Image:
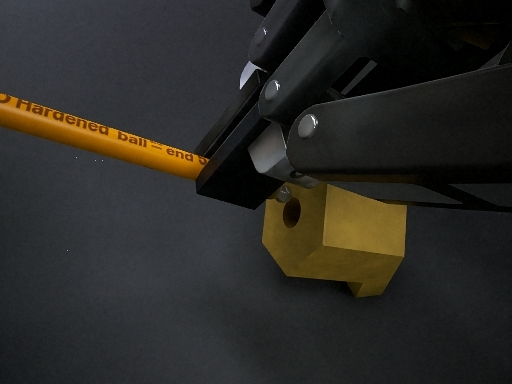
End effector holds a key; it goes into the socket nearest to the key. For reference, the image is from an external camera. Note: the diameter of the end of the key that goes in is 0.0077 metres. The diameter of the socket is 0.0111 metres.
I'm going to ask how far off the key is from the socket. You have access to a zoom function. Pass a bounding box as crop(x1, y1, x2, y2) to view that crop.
crop(240, 160, 340, 260)
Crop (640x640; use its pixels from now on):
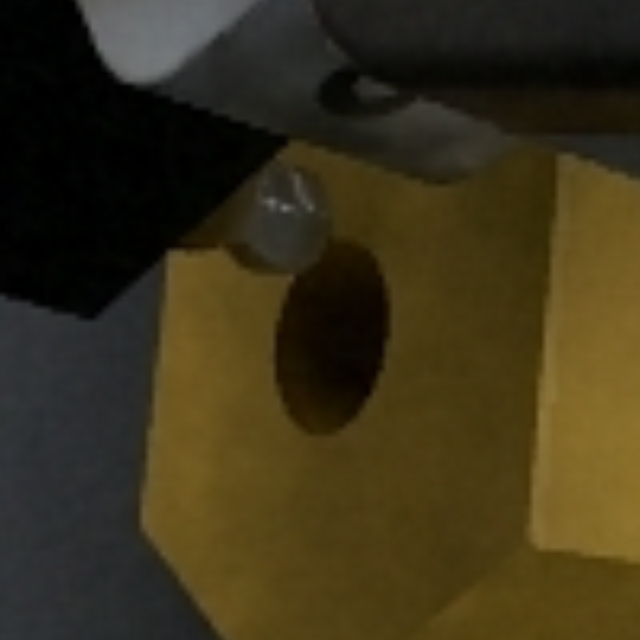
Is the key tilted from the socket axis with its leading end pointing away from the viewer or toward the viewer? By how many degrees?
4° away
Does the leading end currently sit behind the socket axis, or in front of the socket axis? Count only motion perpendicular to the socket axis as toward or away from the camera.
behind
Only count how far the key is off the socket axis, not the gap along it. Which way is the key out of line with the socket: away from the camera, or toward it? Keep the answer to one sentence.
It is out of line away from the camera.
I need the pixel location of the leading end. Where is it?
(308, 228)
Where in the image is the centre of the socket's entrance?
(329, 336)
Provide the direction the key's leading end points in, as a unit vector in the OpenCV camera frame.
[0.82, 0.24, 0.52]
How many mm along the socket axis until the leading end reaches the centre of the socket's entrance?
2 mm
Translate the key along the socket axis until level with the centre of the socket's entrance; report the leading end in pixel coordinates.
(338, 234)
